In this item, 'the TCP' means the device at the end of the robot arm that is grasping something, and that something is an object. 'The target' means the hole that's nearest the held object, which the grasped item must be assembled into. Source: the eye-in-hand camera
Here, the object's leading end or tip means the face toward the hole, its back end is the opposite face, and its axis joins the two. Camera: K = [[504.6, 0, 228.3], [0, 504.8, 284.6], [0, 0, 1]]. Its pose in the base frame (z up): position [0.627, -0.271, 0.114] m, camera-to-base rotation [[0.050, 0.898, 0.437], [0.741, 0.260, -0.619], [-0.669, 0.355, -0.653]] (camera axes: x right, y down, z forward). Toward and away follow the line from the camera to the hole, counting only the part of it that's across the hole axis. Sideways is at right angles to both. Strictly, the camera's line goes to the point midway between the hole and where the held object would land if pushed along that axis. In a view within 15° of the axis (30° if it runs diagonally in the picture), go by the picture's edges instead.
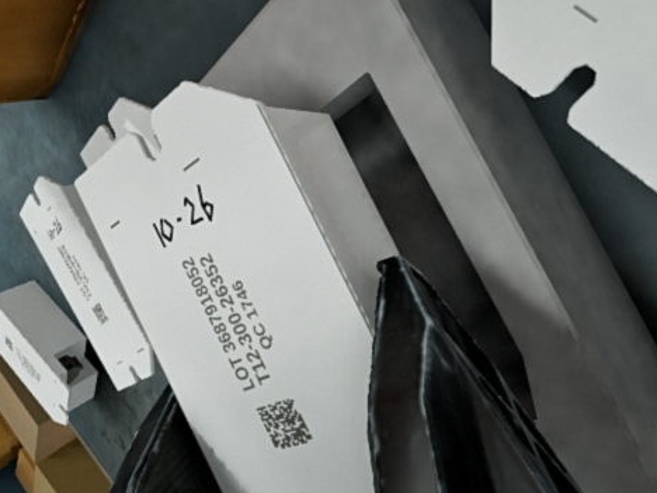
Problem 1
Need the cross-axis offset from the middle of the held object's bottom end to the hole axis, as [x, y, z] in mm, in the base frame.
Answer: [-3.3, 6.3, 0.0]
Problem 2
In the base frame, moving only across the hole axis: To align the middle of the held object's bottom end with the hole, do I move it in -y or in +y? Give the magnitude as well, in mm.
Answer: +y, 6.3 mm
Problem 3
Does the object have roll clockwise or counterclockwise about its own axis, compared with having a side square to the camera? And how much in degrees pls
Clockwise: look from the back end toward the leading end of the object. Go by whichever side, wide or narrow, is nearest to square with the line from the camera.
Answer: Clockwise, 10°
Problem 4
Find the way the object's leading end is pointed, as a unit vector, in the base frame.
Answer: [0.18, -0.16, -0.97]
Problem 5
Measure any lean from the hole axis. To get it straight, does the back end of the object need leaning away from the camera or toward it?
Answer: Away from the camera
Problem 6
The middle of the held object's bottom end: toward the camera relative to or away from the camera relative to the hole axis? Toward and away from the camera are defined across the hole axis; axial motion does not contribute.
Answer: Away
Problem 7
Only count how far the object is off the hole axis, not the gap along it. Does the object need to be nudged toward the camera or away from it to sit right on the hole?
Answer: Toward it
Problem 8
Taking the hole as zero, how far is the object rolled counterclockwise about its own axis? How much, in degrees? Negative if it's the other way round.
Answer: 0
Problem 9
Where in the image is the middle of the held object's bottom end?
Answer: (316,309)
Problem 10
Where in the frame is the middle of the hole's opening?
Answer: (362,291)
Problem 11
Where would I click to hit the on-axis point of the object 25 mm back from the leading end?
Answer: (254,351)
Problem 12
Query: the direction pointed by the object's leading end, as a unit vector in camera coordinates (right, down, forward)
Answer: [0.54, -0.23, 0.81]
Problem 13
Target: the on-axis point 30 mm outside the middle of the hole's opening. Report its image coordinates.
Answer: (268,360)
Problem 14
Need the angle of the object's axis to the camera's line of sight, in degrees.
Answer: 28°
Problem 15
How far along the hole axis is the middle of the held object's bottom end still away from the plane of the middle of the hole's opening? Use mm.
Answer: 6.3 mm
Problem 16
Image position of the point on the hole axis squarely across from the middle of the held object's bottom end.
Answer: (345,303)
